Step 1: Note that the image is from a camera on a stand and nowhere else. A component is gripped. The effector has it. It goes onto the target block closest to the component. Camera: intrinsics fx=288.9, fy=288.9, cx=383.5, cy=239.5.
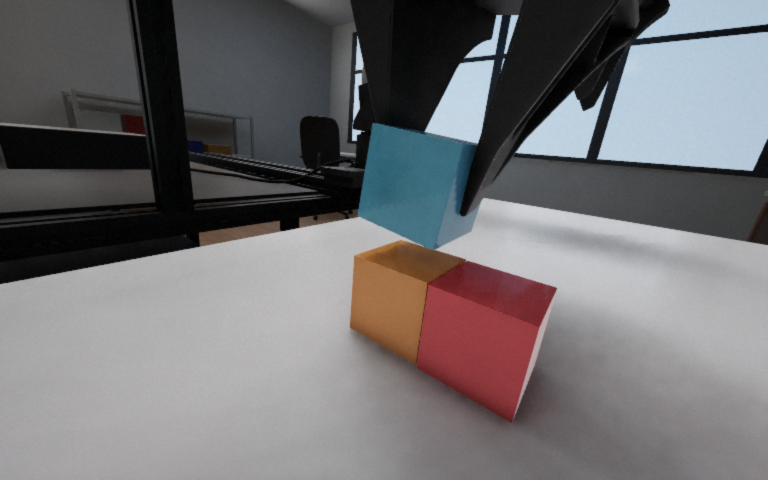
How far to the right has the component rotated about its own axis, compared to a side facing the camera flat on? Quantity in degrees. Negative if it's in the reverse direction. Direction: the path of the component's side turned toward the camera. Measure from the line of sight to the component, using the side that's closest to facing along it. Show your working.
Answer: Across its bottom, its midline runs from (383, 210) to (454, 240)
Square to the camera, that would run from (375, 214) to (458, 234)
So it's rolled about 27° to the left
Answer: -27
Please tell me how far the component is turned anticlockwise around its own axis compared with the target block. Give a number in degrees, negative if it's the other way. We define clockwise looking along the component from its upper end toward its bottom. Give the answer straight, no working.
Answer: 1
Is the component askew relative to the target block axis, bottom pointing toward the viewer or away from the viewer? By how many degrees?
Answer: 5 degrees away
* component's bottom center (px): (416, 224)
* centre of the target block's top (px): (411, 257)
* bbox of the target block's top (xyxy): [353, 239, 467, 283]
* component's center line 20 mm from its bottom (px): (426, 182)
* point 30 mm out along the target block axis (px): (419, 195)
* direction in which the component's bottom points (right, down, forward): [-0.19, 0.90, 0.39]
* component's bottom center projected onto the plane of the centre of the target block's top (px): (412, 257)
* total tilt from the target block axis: 8 degrees
